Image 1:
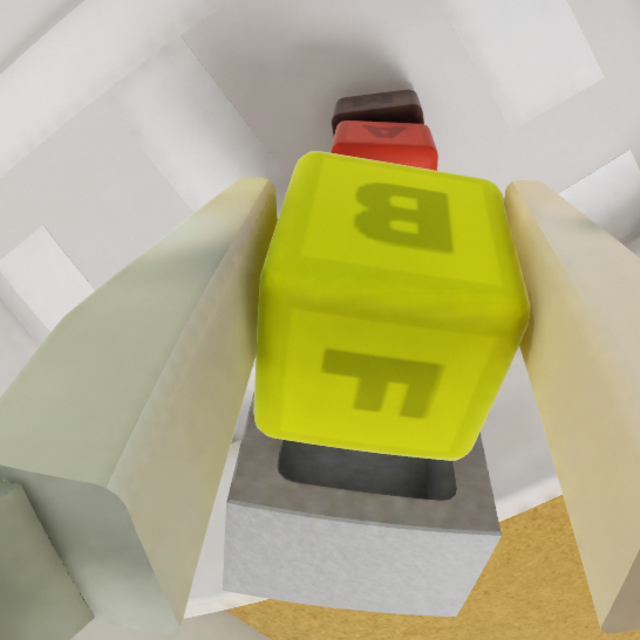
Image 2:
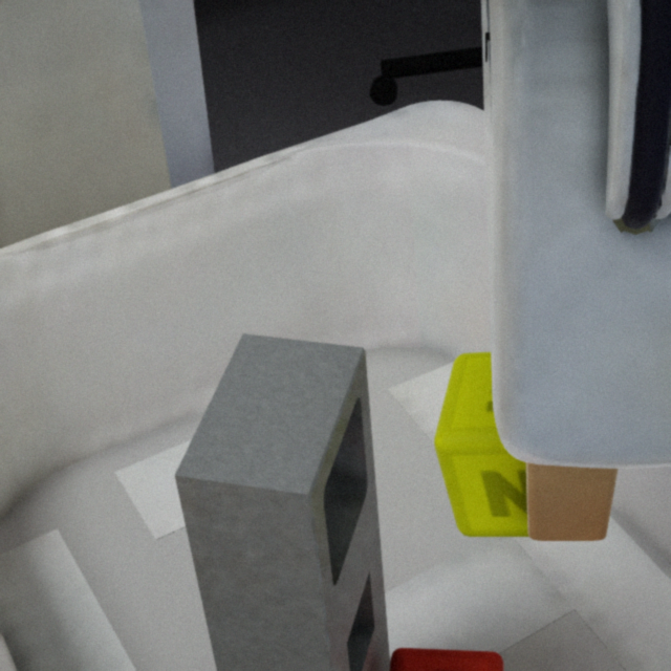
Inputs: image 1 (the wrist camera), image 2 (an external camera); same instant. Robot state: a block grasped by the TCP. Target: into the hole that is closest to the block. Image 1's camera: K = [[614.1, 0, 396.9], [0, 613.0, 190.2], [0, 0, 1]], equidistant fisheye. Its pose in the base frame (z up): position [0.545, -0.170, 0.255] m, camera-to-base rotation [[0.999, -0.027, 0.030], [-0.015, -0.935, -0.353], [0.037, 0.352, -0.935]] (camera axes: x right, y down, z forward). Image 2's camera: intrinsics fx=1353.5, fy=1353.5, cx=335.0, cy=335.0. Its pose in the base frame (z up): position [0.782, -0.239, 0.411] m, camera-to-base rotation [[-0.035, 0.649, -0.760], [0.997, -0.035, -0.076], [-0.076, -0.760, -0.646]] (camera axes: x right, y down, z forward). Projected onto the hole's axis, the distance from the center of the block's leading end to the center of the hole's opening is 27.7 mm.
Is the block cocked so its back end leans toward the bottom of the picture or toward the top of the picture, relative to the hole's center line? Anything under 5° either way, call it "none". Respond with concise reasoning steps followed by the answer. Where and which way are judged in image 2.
Leading end at (455, 444)
10 mm back along its center line: (494, 443)
If it were straight, that would be at (494, 449)
The difference has a component of 6.0 px toward the top of the picture
At about 4.05 px/mm, that's 6.0 / 4.05 = 1.5 mm
Its back end leans asin(1.5 / 10) = 9° that way, so its leading end points toward the bottom of the picture
Answer: Up

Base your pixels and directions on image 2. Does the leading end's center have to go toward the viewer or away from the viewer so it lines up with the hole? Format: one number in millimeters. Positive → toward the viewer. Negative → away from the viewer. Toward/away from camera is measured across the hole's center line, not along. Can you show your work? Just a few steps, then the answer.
Image 2: leading end at (455, 444), hole at (347, 491)
Image 1: leading end at (366, 378), hole at (368, 431)
Let g be the gap along the axis, d the offset away from image 2's camera, and s the offset downward in image 2
s ≈ -15.4 mm
In image 2 it looks 25.1 mm out along the axis: 0.98 g + 0.22 d = 25.1
In image 1 it looks -2.7 mm across the axis (right is positive): -0.79 d + 0.61 s = -2.7
Solving: g = 27.5 mm, d = -8.5 mm
Answer: -8.5

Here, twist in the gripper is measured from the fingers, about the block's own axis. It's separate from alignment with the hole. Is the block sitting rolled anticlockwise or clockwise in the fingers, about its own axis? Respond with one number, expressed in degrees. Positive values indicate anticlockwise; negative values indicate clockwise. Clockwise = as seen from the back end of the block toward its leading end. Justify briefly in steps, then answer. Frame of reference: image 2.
Across its leading end, its midline runs from (441, 395) to (467, 491)
Square in the fingers, that would run from (441, 396) to (467, 490)
So it's rolled about 1° clockwise
Answer: -1

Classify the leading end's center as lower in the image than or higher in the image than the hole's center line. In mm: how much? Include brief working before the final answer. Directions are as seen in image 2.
Leading end at (455, 444), hole at (347, 491)
Gap along the axis ≈ 27.7 mm
Pushed straight in, it lands at (347, 430)
Its miss has a component of 60.3 px toward the top of the picture
Scale that way ≈ 3.91 px/mm
Offset = 60.3 / 3.91 = 15.4 mm
Answer: 15.4 mm higher

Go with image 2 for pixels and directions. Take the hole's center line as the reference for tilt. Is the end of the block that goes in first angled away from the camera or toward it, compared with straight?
away
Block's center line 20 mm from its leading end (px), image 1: (385, 292)
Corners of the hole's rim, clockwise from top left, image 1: (294, 367), (442, 390), (458, 502), (274, 478)
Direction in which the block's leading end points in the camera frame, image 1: [-0.18, 0.84, 0.51]
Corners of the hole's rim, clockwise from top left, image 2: (359, 391), (368, 489), (334, 592), (322, 493)
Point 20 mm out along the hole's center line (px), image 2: (422, 501)
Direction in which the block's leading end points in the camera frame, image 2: [-0.94, 0.05, 0.33]
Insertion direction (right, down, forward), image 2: [-0.96, -0.11, 0.24]
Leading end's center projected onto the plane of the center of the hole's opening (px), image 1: (340, 482)
